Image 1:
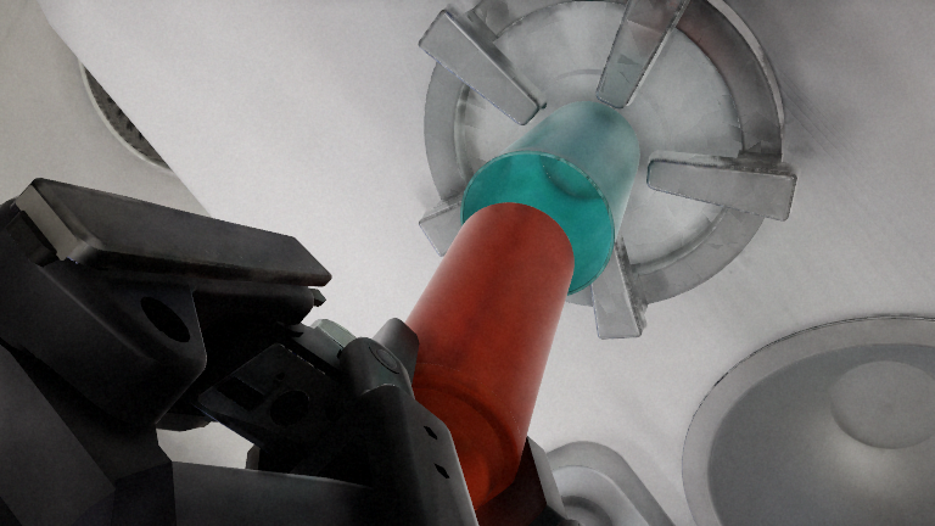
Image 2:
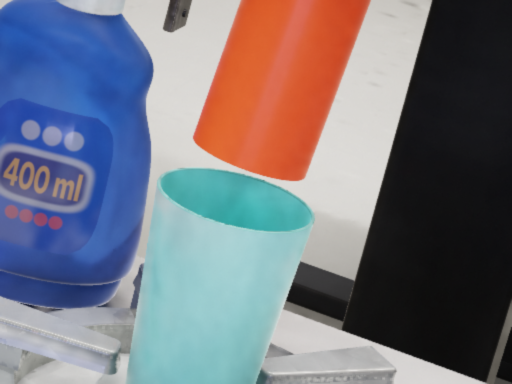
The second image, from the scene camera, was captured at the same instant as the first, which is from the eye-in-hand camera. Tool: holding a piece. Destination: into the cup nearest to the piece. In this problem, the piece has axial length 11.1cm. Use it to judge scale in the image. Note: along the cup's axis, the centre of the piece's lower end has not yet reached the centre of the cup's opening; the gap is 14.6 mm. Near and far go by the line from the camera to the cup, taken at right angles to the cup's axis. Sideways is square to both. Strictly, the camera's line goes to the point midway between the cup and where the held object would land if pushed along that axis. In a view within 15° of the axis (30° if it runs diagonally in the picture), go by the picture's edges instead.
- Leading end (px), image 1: (513, 258)
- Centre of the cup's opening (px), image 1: (534, 227)
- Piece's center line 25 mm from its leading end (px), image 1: (495, 301)
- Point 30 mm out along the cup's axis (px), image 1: (502, 273)
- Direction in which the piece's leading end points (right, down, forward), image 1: [0.24, -0.45, 0.86]
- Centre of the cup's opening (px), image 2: (236, 199)
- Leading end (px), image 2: (248, 157)
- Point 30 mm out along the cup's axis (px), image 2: (260, 104)
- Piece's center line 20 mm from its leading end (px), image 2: (272, 93)
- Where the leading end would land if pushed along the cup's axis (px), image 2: (237, 203)
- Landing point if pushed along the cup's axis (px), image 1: (528, 236)

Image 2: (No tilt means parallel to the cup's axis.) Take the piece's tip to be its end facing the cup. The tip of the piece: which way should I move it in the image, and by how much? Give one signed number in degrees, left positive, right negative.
-5°

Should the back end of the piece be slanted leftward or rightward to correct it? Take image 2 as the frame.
It should be slanted leftward.

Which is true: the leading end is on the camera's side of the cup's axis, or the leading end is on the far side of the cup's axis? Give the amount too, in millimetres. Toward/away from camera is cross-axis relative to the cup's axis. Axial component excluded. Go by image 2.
4 mm to the camera's side

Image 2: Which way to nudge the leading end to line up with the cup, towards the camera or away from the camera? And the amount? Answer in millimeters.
4 mm away

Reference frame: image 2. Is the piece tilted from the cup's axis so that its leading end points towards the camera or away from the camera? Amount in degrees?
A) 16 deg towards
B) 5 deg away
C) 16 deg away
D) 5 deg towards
D

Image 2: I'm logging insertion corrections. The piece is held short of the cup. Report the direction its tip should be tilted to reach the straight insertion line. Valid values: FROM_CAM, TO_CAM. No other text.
FROM_CAM

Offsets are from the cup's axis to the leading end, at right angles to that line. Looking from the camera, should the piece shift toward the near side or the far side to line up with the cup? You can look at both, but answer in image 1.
Near side
